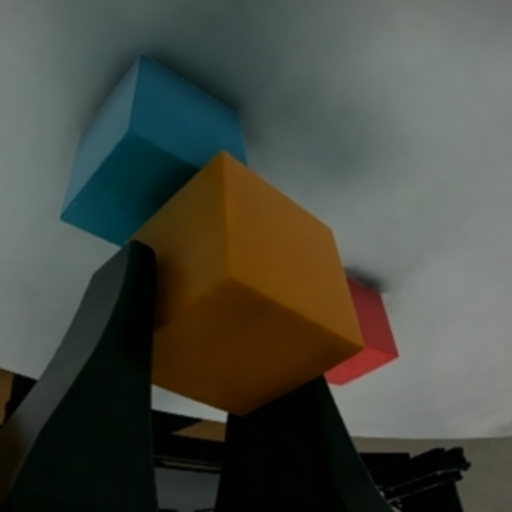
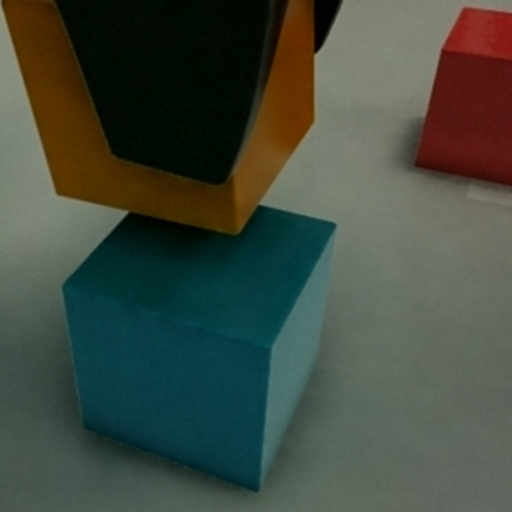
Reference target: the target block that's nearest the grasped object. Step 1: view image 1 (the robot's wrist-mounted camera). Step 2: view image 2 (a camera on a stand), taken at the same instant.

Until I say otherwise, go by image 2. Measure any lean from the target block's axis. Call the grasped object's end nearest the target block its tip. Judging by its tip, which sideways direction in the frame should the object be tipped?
Left
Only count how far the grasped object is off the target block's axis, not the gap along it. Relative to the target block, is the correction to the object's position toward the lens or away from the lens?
Toward the lens
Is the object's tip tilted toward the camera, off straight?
No.
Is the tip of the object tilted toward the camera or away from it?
away
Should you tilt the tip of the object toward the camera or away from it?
toward
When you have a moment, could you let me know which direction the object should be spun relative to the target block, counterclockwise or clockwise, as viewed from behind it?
Counterclockwise
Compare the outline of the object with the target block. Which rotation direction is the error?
Clockwise
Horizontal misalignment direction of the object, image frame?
left
